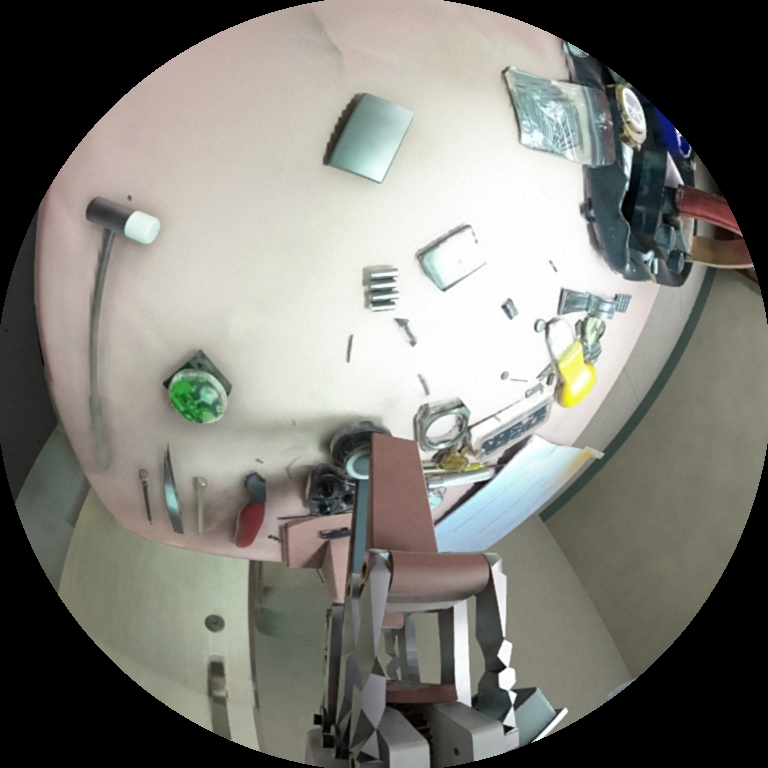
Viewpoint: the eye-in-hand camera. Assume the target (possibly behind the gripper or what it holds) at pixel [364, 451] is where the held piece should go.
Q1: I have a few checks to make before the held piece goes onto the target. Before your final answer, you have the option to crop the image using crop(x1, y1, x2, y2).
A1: crop(300, 380, 440, 520)
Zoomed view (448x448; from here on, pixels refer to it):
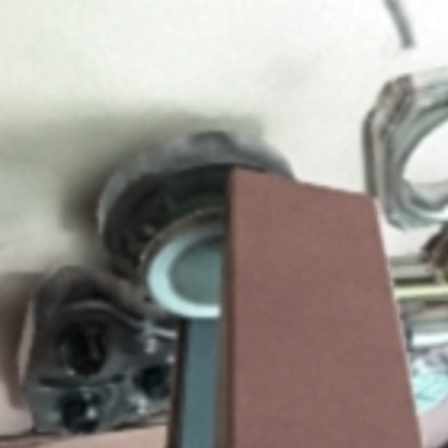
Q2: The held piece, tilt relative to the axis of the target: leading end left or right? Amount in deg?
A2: 2 degrees right
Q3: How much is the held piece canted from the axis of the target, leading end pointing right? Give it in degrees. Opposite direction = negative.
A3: 2
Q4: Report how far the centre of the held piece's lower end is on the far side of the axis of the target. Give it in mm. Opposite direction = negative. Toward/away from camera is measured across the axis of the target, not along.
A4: -4.2
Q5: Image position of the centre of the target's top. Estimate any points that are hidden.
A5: [206, 229]
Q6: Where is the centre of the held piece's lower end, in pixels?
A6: [218, 257]
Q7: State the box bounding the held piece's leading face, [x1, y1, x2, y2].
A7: [140, 202, 294, 306]
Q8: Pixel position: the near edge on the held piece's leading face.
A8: [202, 206]
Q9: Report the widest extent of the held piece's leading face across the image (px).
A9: 158
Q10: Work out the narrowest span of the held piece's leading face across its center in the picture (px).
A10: 99
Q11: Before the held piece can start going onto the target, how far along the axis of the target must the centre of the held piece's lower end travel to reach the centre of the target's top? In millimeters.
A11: 9.4 mm
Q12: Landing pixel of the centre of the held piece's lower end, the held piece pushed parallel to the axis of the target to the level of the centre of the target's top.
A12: [204, 212]
